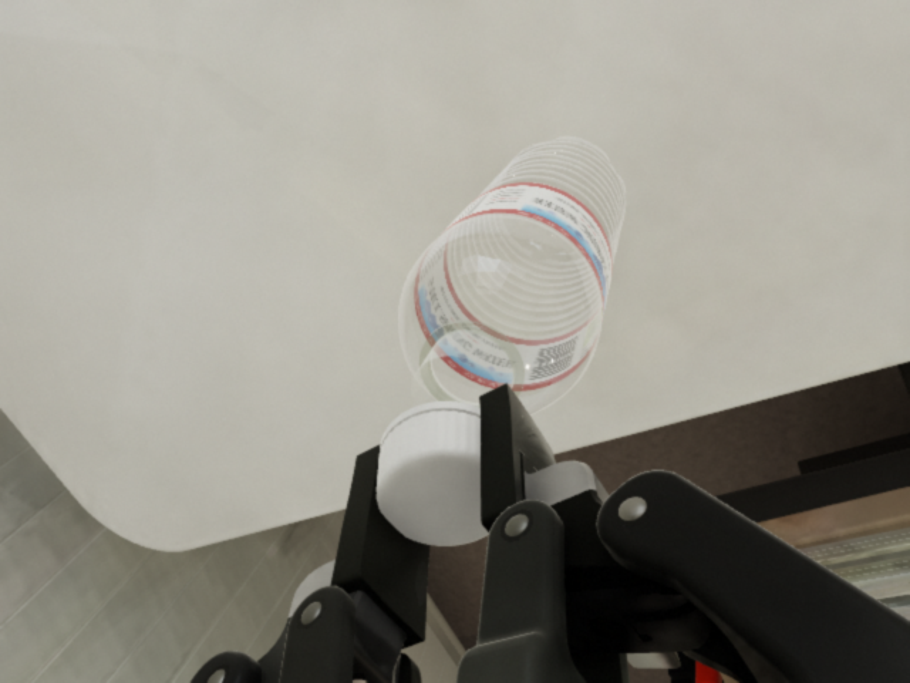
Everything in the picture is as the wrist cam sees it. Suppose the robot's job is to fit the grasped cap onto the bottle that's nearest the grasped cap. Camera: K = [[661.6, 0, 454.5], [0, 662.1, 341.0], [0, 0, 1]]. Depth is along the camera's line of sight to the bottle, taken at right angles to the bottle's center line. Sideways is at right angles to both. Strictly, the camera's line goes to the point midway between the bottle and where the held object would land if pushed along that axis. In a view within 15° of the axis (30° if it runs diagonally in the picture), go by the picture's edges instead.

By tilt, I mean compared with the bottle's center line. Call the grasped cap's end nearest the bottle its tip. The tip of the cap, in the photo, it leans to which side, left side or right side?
left
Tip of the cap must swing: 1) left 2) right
2
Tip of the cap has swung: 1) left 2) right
1
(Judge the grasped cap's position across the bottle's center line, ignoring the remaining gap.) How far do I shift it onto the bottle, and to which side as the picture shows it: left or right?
3 mm to the left
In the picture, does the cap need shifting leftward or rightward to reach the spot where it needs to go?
It needs shifting leftward.
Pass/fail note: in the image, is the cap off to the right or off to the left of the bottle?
Off to the right
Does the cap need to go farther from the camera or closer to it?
Farther from the camera, by 5 mm.
